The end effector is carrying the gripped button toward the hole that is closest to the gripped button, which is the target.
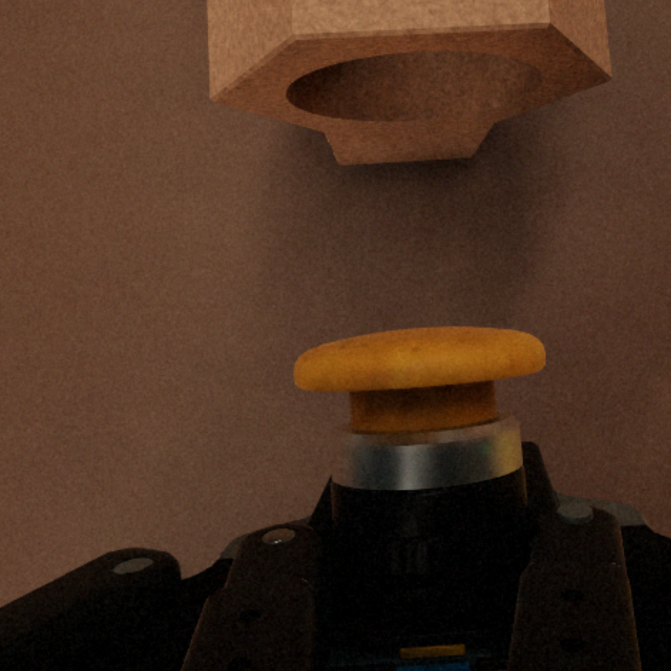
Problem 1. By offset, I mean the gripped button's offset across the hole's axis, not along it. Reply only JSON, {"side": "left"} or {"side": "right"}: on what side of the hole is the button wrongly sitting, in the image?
{"side": "left"}
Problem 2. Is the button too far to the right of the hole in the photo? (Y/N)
N
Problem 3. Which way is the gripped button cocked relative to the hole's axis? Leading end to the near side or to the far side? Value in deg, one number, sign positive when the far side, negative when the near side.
1
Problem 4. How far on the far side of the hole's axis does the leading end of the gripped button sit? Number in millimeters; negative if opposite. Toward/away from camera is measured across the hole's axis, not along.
-5
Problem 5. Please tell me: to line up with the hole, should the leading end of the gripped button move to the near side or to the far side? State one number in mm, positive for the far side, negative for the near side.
5
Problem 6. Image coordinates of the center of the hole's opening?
[415, 91]
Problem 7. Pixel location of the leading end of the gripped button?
[417, 328]
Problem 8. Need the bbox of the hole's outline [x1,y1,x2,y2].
[286, 51, 543, 121]
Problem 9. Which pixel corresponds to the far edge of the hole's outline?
[416, 120]
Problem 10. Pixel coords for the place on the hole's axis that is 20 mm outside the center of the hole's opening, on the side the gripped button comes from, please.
[423, 206]
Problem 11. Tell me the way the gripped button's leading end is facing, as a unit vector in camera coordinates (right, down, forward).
[-0.07, -0.98, 0.16]
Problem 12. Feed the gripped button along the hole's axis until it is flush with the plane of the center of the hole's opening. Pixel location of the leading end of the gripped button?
[401, 84]
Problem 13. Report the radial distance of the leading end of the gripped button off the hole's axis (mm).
5
